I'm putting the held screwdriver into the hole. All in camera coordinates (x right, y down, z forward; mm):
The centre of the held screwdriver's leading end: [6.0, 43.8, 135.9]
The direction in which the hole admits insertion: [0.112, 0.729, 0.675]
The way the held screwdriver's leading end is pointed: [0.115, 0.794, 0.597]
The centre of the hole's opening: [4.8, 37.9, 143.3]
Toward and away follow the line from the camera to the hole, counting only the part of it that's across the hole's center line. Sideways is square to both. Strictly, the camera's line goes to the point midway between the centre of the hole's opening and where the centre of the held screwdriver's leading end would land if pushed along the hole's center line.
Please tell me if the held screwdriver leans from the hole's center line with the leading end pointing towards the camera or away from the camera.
towards
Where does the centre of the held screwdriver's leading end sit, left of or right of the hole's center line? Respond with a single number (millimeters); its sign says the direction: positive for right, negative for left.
0.2
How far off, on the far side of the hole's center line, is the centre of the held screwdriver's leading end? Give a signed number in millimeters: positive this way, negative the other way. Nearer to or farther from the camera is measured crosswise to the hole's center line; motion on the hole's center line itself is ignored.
-9.6
